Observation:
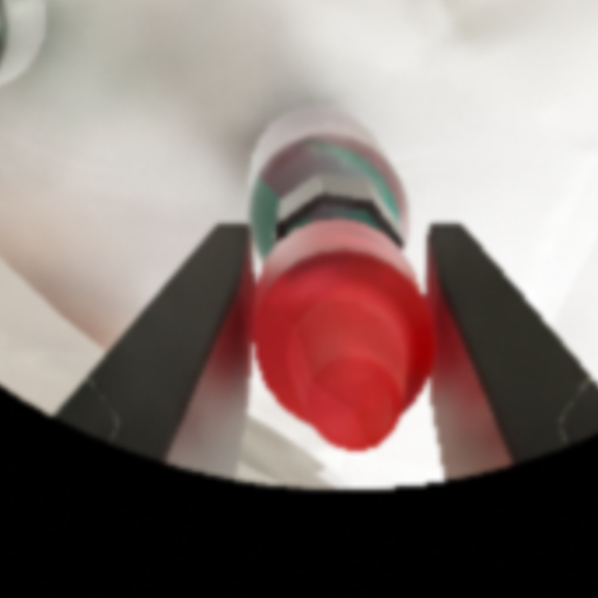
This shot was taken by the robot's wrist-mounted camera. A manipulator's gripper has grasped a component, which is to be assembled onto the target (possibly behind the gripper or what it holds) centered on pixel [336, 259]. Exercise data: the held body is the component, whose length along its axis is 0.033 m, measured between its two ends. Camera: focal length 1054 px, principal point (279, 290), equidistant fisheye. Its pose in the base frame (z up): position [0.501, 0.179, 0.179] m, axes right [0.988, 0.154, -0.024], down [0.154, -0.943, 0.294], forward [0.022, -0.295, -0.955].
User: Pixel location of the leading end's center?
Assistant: (338, 303)

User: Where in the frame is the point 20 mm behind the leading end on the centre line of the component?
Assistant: (340, 359)

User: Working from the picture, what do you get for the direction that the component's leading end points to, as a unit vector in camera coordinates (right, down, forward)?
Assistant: [0.04, -0.28, 0.96]

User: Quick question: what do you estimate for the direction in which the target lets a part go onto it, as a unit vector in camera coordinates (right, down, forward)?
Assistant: [0.02, -0.29, 0.96]

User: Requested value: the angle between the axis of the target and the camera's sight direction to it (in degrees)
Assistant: 15.5

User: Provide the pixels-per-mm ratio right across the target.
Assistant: 8.1

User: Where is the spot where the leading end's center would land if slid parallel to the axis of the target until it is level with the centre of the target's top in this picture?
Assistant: (337, 298)

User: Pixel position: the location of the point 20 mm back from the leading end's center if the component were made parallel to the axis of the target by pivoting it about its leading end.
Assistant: (343, 362)

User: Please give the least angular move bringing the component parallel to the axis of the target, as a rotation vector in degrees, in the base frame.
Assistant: [1, 1, 0]

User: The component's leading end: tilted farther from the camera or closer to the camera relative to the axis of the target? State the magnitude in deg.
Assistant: 1.1° farther

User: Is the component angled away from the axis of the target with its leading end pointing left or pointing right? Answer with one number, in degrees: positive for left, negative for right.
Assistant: -0.9

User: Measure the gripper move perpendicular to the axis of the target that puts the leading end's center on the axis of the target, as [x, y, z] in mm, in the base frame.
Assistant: [-1.1, 5.0, 0.0]

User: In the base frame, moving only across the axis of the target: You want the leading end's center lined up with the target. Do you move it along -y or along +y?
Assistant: +y

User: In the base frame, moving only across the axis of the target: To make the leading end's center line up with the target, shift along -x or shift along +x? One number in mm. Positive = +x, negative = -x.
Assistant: -1.1

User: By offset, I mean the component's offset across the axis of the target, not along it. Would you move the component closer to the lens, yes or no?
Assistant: Yes

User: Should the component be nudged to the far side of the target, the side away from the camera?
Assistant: No
